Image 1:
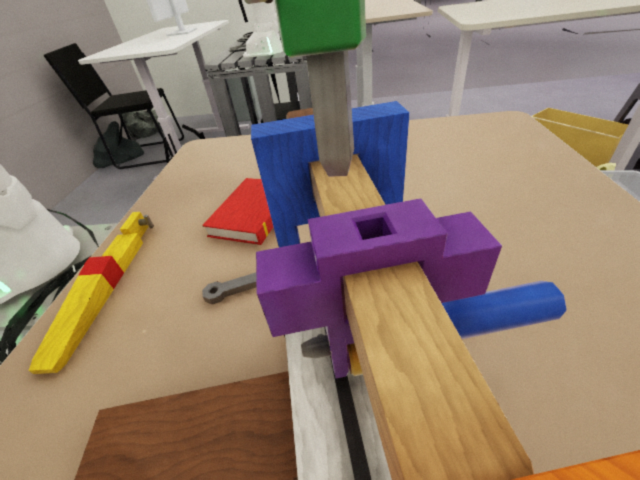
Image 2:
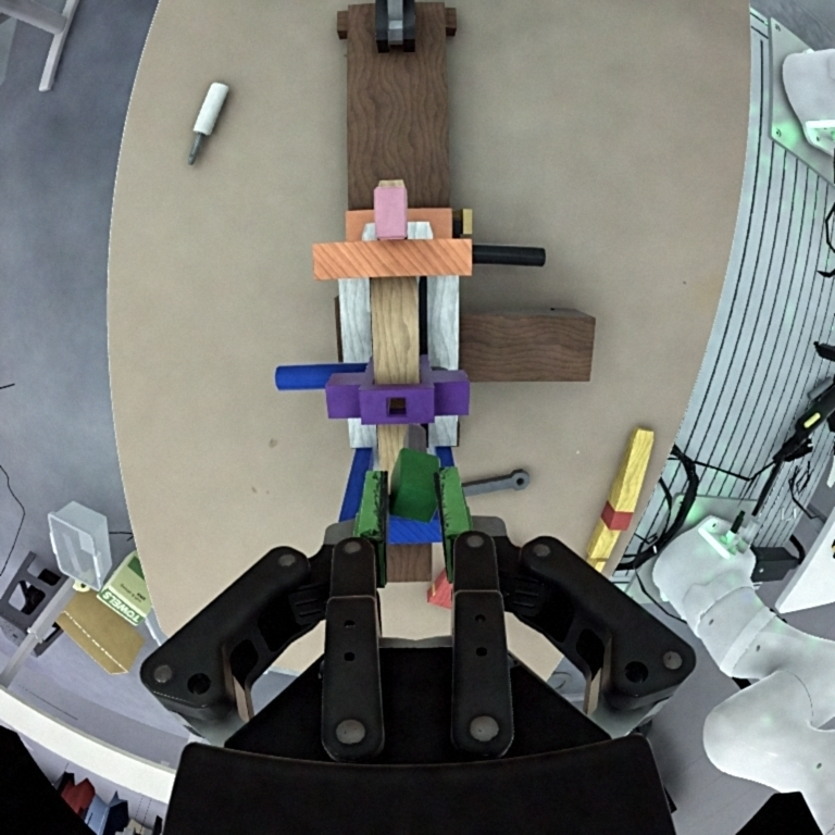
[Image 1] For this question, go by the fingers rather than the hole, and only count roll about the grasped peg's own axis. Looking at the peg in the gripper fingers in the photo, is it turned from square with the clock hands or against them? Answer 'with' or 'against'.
with

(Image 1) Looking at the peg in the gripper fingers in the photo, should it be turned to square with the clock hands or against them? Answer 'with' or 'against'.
against

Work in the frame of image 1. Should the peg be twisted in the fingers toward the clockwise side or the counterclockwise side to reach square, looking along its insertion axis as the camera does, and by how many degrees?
the counterclockwise side, 18.8 degrees

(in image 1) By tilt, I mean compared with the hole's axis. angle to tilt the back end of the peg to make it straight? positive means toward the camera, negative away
+7.1°

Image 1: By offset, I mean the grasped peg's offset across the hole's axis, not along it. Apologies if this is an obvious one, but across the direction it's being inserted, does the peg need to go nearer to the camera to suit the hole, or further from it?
nearer

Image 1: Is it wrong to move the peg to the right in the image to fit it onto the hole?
No

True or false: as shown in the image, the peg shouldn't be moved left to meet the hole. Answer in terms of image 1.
True

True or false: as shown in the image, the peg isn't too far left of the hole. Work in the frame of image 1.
False

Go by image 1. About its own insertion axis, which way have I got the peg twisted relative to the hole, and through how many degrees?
Clockwise, through 18.8 degrees.
